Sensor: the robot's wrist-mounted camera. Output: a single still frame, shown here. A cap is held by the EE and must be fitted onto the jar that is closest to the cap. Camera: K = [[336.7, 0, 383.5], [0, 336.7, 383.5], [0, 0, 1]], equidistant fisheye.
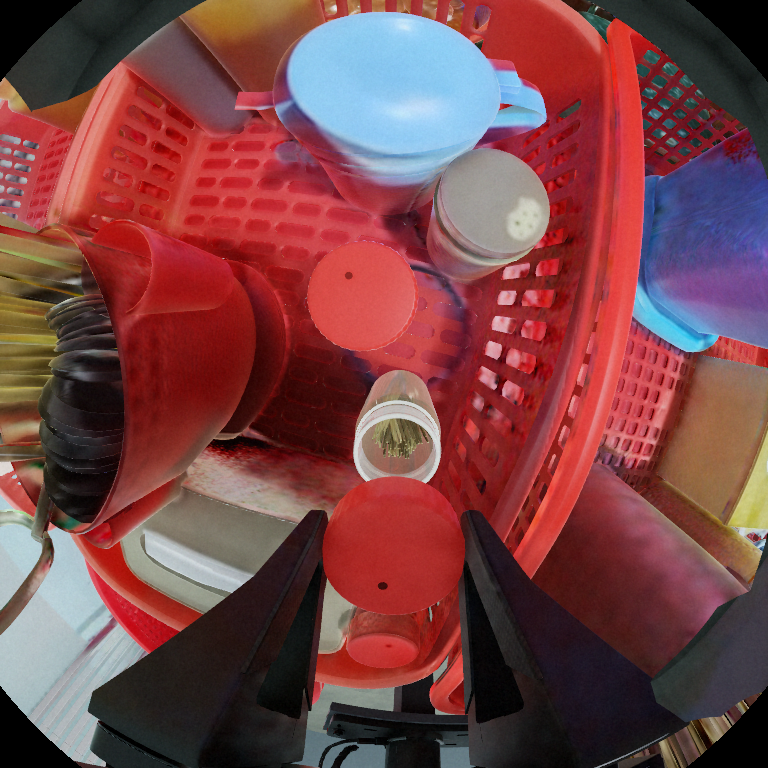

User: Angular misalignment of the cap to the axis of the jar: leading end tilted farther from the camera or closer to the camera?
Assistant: farther

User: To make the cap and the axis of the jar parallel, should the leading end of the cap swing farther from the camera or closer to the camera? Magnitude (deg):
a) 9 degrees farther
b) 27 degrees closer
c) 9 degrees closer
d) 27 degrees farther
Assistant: c

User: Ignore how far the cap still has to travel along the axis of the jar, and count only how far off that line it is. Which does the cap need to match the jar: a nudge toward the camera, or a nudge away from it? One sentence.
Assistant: It needs a nudge toward the camera.

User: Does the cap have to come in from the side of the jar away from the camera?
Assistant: Yes

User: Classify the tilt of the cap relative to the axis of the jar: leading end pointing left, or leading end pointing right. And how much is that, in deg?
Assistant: 1 degree left

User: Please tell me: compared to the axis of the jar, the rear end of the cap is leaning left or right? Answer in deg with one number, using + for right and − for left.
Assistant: +1
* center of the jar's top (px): (396, 455)
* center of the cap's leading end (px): (393, 536)
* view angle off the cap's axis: 28 degrees
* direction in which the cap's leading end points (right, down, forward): [0.03, -0.03, 1.00]
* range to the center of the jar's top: 13.3 cm
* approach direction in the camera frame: [0.05, -0.19, 0.98]
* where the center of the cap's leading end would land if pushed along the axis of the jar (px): (396, 490)
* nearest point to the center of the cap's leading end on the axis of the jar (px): (394, 496)
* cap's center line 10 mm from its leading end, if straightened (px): (392, 556)
